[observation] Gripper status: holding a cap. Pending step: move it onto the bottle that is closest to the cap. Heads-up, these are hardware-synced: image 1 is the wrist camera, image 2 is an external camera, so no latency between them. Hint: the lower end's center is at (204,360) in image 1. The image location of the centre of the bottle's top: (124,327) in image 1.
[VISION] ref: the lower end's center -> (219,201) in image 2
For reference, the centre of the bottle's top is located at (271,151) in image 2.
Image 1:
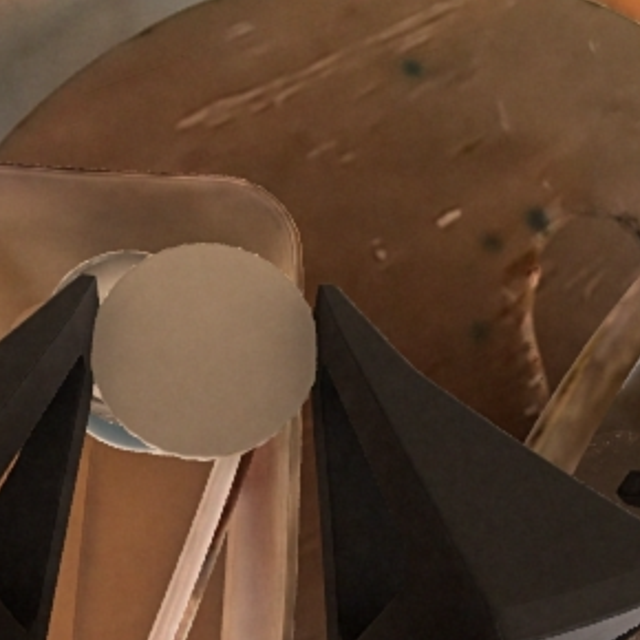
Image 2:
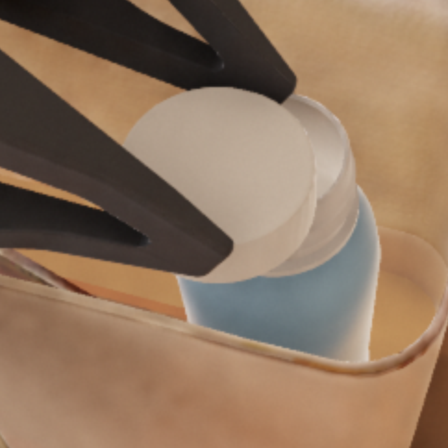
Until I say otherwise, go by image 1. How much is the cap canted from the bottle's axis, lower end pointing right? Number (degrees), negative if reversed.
-1
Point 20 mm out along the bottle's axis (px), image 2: (267,93)
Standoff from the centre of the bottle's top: 1.0 mm
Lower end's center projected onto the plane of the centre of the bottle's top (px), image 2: (220,204)
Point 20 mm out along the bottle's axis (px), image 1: (109,300)
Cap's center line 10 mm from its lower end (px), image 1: (204,349)
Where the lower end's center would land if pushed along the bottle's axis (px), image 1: (204,361)
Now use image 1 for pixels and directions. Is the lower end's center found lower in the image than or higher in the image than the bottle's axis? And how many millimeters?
7.0 mm lower
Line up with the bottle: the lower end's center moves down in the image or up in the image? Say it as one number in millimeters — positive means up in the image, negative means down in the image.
7.0
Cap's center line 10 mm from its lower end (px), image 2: (217,174)
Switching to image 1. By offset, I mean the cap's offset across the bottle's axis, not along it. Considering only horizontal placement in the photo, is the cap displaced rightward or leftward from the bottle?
It's displaced rightward.
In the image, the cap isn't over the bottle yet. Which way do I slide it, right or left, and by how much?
Left, 16.0 mm
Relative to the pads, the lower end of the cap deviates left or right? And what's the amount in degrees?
0°
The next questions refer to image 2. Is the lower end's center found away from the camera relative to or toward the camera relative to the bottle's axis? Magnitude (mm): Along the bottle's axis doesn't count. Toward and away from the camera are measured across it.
12.9 mm toward
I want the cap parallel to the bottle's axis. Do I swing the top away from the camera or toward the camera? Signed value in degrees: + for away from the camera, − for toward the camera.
1
